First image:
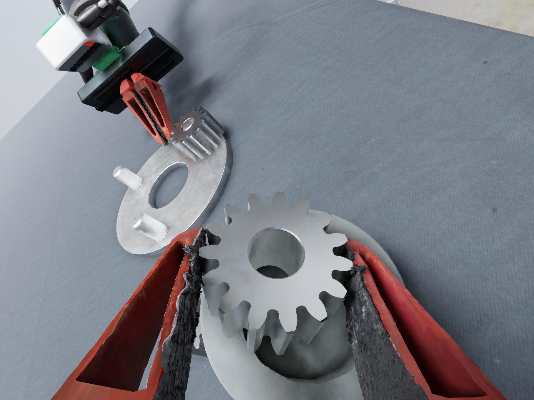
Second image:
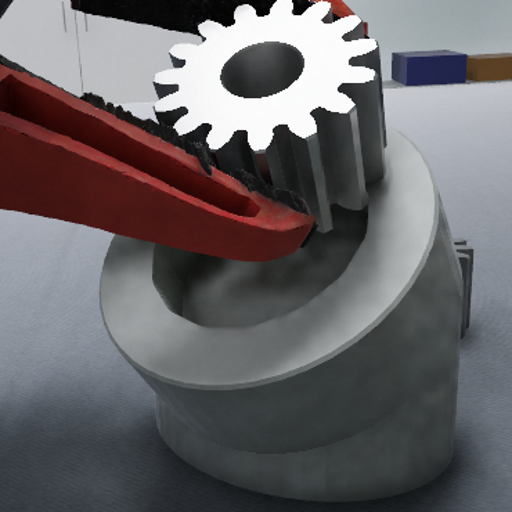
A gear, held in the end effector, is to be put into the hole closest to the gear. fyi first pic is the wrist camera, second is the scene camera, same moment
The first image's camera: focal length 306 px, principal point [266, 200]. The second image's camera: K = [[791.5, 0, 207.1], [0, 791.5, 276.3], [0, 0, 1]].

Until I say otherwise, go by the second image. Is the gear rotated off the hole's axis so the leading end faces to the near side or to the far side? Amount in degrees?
7° to the far side
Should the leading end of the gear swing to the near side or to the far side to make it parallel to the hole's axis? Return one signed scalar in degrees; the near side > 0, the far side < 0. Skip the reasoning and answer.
7
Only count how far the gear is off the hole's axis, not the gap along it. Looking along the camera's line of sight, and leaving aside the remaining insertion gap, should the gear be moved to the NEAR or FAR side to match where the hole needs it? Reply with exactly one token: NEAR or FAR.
NEAR
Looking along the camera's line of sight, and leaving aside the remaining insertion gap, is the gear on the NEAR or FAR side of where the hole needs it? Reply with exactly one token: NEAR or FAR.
FAR
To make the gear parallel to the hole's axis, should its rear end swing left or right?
Left
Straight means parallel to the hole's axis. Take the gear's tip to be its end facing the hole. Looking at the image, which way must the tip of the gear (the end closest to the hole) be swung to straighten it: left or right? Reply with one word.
right
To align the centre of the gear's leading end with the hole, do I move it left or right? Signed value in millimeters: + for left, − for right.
12
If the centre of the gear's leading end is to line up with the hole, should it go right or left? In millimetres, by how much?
12 mm left
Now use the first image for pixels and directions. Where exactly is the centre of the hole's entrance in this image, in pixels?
[307, 304]
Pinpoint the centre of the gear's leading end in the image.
[269, 286]
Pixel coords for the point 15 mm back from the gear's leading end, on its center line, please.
[273, 267]
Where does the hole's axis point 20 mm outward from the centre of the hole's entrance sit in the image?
[318, 295]
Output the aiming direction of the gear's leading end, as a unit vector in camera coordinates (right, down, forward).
[-0.06, 0.60, 0.80]
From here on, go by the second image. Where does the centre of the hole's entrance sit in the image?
[255, 232]
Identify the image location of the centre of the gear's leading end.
[283, 164]
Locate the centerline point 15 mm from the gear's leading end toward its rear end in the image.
[271, 110]
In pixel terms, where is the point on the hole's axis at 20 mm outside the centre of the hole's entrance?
[217, 164]
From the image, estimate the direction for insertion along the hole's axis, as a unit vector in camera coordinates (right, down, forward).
[0.40, 0.61, 0.69]
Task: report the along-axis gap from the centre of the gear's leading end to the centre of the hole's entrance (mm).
6
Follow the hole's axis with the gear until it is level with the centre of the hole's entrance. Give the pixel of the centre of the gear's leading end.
[292, 182]
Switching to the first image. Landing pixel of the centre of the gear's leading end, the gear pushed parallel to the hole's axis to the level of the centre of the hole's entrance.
[269, 289]
